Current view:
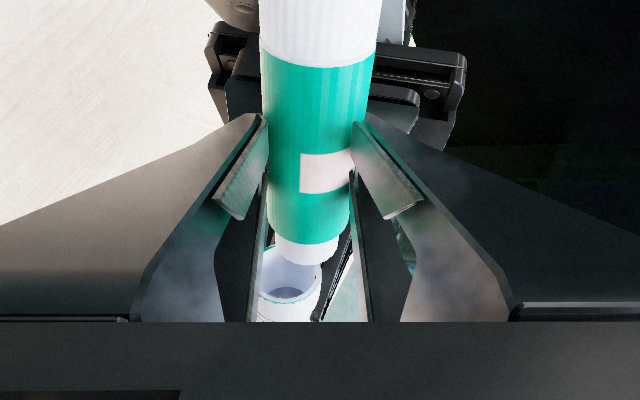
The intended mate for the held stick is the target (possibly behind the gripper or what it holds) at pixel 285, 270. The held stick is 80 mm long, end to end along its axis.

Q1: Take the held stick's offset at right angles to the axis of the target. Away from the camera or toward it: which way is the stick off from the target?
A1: away
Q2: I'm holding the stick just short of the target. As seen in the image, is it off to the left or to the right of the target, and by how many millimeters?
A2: To the right, 6.8 mm
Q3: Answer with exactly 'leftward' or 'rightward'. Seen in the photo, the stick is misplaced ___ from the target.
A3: rightward
